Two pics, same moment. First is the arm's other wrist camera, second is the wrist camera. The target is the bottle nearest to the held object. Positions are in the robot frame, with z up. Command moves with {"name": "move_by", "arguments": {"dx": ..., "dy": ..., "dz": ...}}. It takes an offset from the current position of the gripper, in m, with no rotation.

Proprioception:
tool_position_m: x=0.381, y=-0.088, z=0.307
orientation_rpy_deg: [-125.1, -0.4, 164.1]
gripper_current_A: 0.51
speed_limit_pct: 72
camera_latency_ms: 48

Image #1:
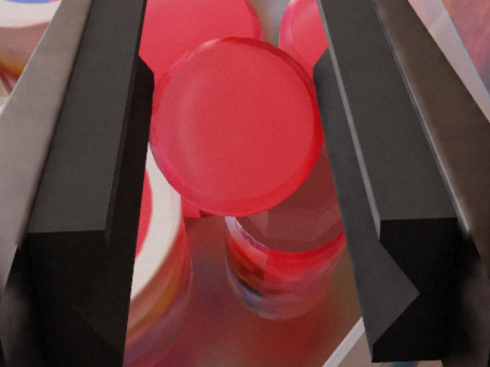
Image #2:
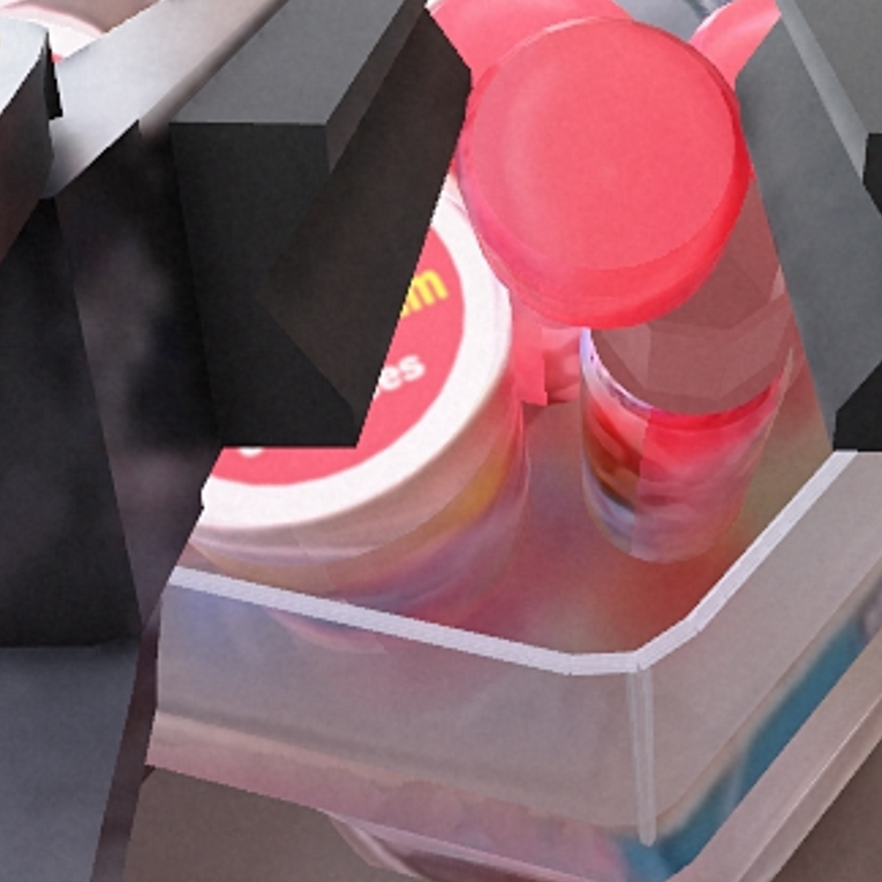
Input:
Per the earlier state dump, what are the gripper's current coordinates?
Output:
x=0.381, y=-0.088, z=0.307
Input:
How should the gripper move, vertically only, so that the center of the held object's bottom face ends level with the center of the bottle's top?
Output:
{"name": "move_by", "arguments": {"dx": 0.000, "dy": 0.000, "dz": -0.007}}
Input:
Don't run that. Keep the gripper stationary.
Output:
{"name": "move_by", "arguments": {"dx": 0.000, "dy": 0.000, "dz": 0.000}}
